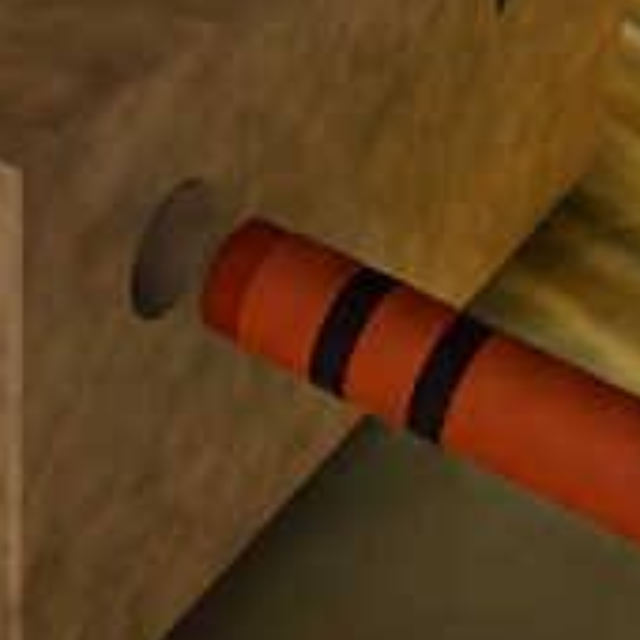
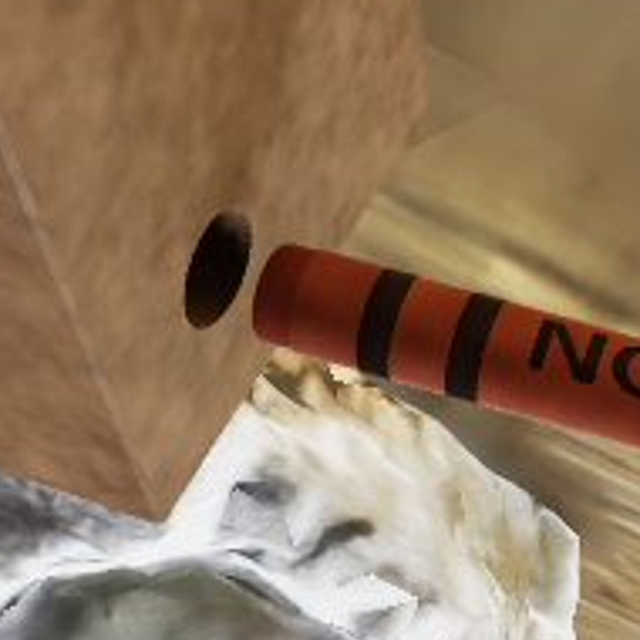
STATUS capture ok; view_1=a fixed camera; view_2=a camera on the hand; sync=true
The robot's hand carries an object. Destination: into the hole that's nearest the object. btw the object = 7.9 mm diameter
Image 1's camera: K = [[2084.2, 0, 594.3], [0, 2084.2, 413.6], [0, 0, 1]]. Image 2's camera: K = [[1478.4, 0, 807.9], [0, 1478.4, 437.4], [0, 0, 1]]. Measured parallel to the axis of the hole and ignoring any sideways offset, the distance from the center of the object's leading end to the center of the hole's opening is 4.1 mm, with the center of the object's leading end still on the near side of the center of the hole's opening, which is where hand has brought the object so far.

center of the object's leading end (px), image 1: (230, 271)
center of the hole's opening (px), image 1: (173, 249)
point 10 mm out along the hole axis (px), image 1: (317, 306)
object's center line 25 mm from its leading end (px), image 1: (597, 450)
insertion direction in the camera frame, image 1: [-0.91, -0.36, 0.21]
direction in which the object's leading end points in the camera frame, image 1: [-0.89, -0.43, 0.18]
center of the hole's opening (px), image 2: (218, 268)
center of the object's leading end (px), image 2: (270, 290)
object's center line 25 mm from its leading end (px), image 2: (603, 383)
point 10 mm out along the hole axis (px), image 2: (347, 312)
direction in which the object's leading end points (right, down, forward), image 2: [-0.96, -0.27, -0.04]
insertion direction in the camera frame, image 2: [-0.95, -0.32, 0.02]
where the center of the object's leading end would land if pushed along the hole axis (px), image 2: (217, 272)
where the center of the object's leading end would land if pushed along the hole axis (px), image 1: (171, 247)
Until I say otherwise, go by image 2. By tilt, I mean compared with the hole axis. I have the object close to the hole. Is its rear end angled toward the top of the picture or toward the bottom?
Top
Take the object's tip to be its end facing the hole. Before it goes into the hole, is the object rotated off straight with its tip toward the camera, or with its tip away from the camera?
It's rotated with its tip toward the camera.
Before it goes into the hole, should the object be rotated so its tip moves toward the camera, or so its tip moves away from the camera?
It should be rotated so its tip moves away from the camera.
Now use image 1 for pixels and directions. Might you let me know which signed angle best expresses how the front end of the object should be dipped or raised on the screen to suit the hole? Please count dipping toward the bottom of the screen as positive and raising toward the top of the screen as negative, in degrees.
+4.2°
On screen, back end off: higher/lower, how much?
Lower, 4.2°
